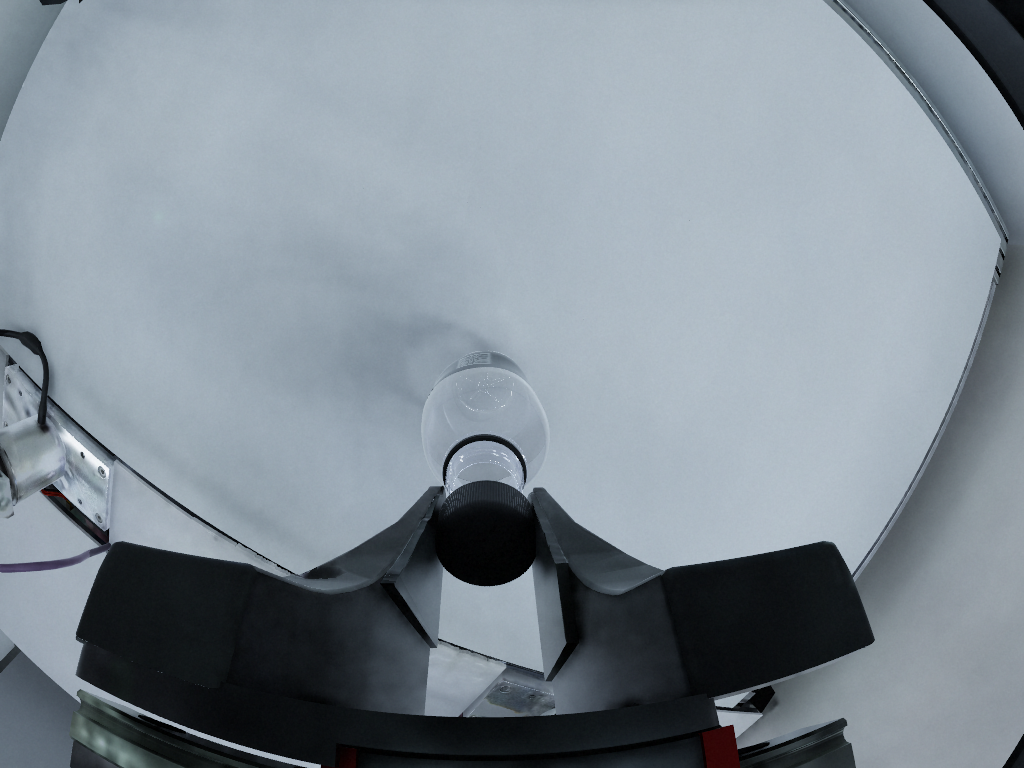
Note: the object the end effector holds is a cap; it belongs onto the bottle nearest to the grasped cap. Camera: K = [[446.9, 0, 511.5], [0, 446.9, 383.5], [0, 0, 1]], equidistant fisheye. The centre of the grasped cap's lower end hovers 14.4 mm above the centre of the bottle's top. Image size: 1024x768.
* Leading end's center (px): (486, 523)
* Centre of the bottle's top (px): (485, 493)
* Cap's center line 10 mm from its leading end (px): (486, 540)
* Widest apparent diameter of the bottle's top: 74 px
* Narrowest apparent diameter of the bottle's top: 65 px
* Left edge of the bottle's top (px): (447, 493)
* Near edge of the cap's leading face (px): (486, 479)
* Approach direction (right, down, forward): [-0.06, -0.23, 0.97]
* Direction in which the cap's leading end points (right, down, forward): [-0.04, -0.23, 0.97]
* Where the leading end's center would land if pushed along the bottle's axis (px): (486, 501)
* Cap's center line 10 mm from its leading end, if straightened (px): (487, 540)
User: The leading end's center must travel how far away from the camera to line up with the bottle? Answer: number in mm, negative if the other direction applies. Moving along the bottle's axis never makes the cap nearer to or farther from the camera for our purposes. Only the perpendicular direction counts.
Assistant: -3.2
